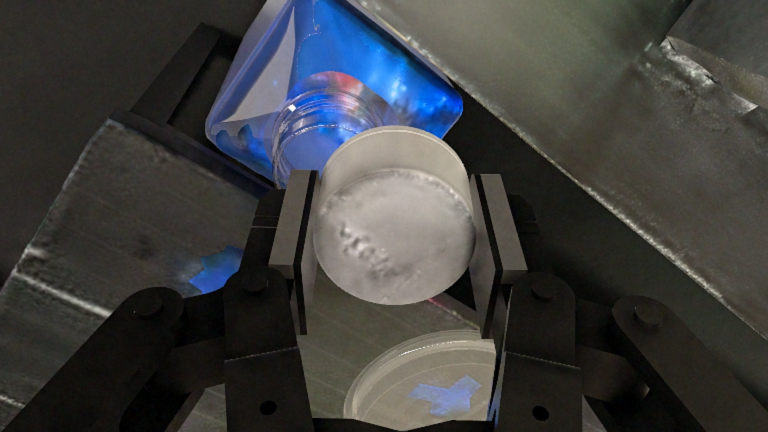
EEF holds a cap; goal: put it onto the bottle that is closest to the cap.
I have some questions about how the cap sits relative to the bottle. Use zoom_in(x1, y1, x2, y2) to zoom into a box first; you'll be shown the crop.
zoom_in(180, 0, 560, 380)
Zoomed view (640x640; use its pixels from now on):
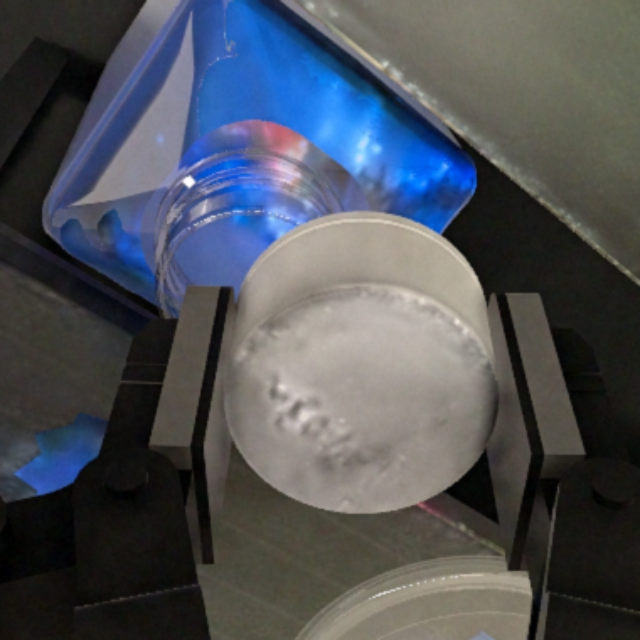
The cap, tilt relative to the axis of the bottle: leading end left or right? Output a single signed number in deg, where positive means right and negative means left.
+6.3
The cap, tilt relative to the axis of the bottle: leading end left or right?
right
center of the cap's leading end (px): [360, 329]
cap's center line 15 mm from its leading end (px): [360, 378]
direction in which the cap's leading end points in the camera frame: [0.01, -0.52, 0.86]
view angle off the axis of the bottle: 26.6°
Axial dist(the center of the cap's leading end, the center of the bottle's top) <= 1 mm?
no
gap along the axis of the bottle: 17.7 mm
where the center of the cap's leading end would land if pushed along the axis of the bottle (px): [349, 281]
